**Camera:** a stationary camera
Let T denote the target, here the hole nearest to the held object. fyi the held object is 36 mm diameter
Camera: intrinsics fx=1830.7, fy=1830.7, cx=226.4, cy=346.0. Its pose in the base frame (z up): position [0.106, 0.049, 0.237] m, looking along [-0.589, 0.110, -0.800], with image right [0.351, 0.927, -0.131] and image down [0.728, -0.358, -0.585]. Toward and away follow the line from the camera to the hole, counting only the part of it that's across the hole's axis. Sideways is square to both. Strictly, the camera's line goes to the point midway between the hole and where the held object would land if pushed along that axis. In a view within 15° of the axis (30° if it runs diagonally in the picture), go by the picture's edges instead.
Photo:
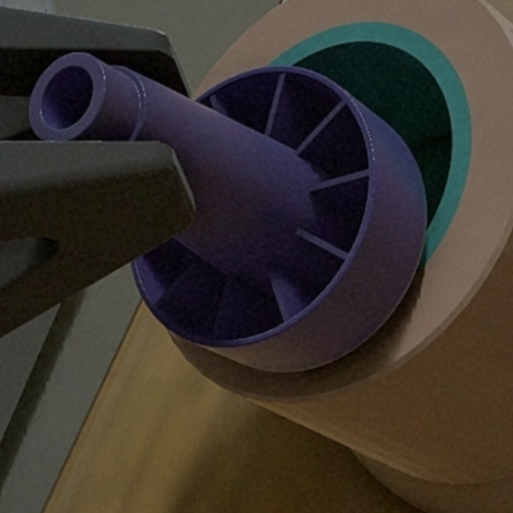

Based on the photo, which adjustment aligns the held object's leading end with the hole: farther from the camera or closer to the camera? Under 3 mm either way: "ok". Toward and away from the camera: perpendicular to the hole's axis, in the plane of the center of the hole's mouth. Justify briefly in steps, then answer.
Leading end at [312, 243], hole at [324, 177]
Gap along the axis ≈ 2.0 mm
Pushed straight in, it lands at [322, 248]
Its miss has a component of 35.7 px closer to the camera
Scale that way ≈ 5.73 px/mm
Offset = 35.7 / 5.73 = 6.2 mm
So: Farther

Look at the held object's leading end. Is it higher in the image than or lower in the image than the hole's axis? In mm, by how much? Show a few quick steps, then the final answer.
Leading end at [312, 243], hole at [324, 177]
Gap along the axis ≈ 2.0 mm
Pushed straight in, it lands at [322, 248]
Its miss has a component of 61.5 px down in the image
Scale that way ≈ 7.76 px/mm
Offset = 61.5 / 7.76 = 7.9 mm
So: 7.9 mm lower

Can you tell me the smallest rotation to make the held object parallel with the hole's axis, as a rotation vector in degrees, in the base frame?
[2, -3, -2]

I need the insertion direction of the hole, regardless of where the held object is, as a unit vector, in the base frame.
[0.00, 0.54, -0.84]

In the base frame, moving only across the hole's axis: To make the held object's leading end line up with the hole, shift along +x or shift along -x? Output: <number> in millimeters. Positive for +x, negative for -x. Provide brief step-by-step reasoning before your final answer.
Move down in the image ≈ -7.9 mm, along [0.38, -0.78, -0.50]
Move farther from the camera ≈ 6.2 mm, along [-0.93, -0.32, -0.20]
x: -7.9 × 0.38 + 6.2 × -0.93 = -8.8 mm
So: -8.8

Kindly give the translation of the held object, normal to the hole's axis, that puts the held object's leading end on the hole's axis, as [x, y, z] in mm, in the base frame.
[-8.8, 4.2, 2.7]

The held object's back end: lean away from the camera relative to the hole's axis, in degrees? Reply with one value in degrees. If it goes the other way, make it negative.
-4
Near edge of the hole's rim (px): [423, 237]
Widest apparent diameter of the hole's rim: 298 px
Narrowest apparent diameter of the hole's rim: 217 px
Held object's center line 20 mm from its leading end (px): [224, 191]
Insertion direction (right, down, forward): [0.61, 0.30, 0.73]
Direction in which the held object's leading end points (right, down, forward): [0.56, 0.27, 0.78]
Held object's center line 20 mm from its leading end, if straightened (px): [217, 186]
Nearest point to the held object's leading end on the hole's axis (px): [315, 171]
